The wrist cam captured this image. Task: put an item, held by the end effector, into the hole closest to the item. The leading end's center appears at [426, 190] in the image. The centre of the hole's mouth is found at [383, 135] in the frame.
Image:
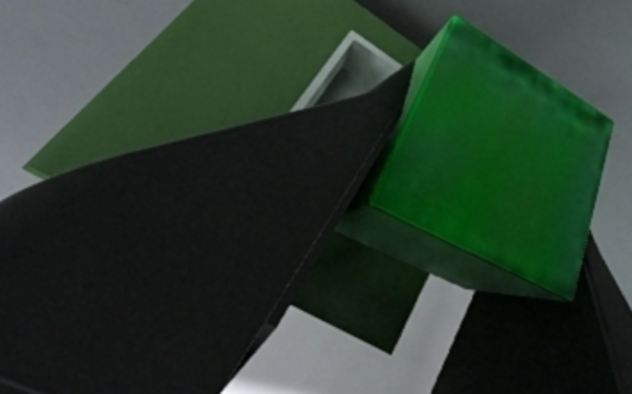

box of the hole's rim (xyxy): [271, 39, 471, 236]
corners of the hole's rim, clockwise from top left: [354, 39], [471, 121], [413, 236], [271, 151]
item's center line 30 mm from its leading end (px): [486, 166]
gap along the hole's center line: 4.2 mm
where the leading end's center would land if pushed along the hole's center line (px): [420, 193]
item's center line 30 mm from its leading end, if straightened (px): [485, 162]
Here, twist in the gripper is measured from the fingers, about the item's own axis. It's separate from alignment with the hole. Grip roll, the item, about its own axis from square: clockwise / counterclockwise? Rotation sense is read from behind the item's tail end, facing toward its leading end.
counterclockwise
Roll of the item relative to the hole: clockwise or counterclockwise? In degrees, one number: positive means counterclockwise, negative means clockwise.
6
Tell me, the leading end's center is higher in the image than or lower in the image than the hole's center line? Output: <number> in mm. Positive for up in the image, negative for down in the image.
-14.6
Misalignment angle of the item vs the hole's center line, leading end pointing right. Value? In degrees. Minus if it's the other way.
-1
